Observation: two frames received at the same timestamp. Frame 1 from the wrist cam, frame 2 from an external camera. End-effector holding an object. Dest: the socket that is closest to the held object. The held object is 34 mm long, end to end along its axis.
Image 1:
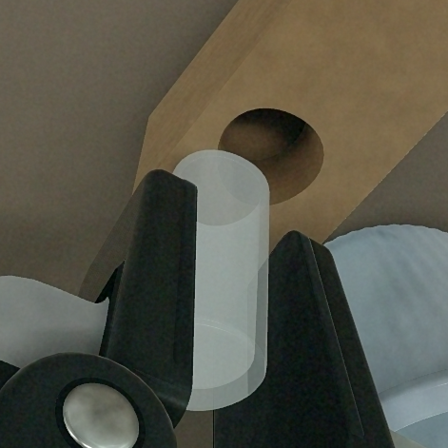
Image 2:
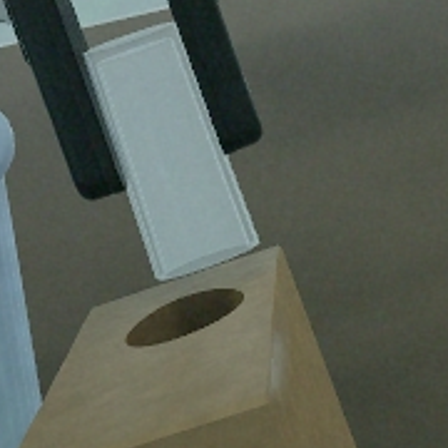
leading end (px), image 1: (218, 191)
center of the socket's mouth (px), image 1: (268, 158)
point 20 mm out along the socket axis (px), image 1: (284, 221)
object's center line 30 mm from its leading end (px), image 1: (202, 339)
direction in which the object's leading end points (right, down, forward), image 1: [0.05, -0.48, 0.87]
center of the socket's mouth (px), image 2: (184, 315)
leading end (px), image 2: (207, 260)
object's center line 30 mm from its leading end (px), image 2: (139, 66)
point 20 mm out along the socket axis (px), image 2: (133, 184)
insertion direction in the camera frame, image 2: [0.34, 0.93, 0.14]
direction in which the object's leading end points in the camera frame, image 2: [0.33, 0.94, 0.00]
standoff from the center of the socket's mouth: 4.3 mm
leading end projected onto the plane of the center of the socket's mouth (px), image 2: (218, 287)
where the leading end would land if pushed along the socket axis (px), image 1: (217, 179)
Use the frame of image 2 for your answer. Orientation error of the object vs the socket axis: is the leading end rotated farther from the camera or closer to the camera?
closer
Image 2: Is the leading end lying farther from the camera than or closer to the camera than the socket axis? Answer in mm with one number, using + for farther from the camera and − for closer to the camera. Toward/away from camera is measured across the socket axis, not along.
+7.0
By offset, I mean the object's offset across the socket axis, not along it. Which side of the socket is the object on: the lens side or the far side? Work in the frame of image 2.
the far side
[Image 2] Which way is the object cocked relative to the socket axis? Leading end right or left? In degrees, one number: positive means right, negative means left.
-2
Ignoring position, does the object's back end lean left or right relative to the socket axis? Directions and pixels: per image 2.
right
